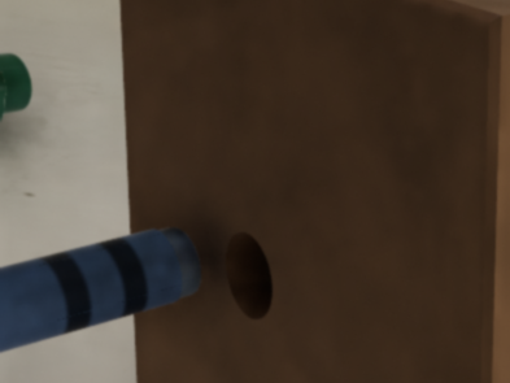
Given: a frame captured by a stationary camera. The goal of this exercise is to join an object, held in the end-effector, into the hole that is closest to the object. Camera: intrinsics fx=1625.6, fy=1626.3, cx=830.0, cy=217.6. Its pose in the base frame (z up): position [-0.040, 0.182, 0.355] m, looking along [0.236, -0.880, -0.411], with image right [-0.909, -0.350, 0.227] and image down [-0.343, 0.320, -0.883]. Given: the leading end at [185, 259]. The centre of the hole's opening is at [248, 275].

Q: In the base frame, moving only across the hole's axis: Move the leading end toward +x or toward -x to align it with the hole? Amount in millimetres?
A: 7.0 mm -x

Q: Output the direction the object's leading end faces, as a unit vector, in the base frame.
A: [-0.35, -0.94, 0.06]

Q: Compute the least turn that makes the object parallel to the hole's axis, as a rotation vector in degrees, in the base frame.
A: [3, -1, -2]

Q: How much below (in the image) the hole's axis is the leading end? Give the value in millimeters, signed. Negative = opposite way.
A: -3.0

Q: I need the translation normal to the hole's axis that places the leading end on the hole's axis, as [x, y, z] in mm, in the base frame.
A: [-7.0, 2.8, 1.4]

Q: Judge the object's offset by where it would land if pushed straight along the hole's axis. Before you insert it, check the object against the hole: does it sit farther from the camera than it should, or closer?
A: Farther

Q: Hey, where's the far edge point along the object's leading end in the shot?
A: [170, 263]

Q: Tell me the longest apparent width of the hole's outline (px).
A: 89

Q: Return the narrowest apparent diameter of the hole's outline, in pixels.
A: 43

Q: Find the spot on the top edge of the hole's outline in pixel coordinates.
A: [239, 232]

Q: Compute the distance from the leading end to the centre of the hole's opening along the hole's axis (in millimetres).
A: 2.8

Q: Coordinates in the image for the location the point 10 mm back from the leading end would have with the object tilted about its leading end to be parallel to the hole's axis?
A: [90, 278]

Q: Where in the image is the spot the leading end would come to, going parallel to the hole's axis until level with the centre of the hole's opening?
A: [210, 254]

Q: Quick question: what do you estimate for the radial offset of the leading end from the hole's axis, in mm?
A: 7.7
